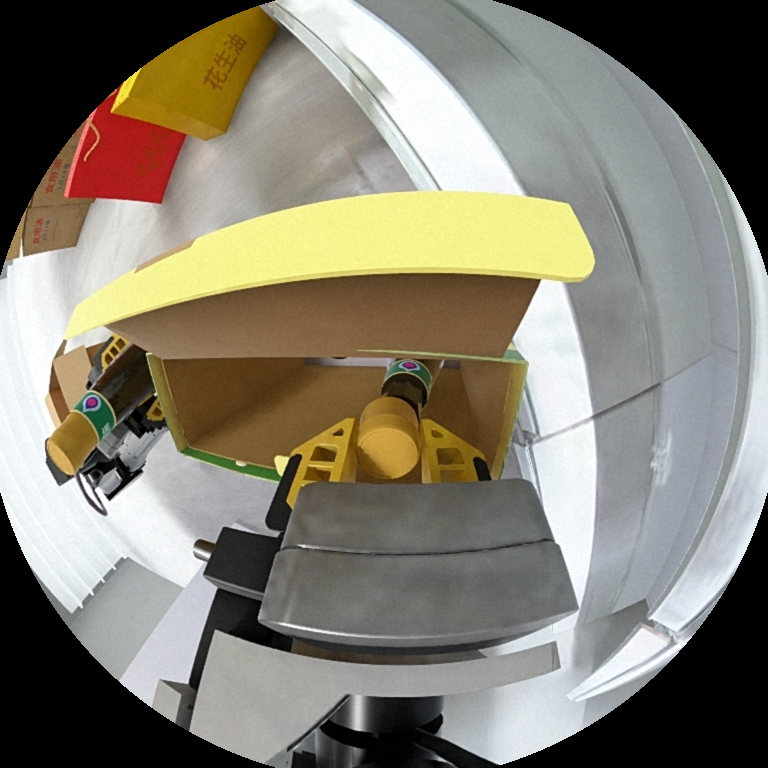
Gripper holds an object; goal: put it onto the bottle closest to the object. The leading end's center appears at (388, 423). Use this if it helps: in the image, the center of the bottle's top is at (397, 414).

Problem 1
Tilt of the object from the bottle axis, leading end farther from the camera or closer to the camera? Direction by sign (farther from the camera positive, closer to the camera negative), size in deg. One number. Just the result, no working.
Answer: 5

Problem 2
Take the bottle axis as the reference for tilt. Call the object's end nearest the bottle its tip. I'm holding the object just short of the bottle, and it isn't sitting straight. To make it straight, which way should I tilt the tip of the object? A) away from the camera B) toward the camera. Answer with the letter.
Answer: B
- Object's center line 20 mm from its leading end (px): (387, 440)
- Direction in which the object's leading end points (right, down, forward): [0.05, -0.32, 0.95]
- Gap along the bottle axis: 12.6 mm
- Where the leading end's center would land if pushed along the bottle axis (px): (392, 413)
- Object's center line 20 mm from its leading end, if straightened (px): (382, 441)
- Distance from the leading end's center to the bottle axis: 3.4 mm
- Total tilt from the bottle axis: 9 degrees
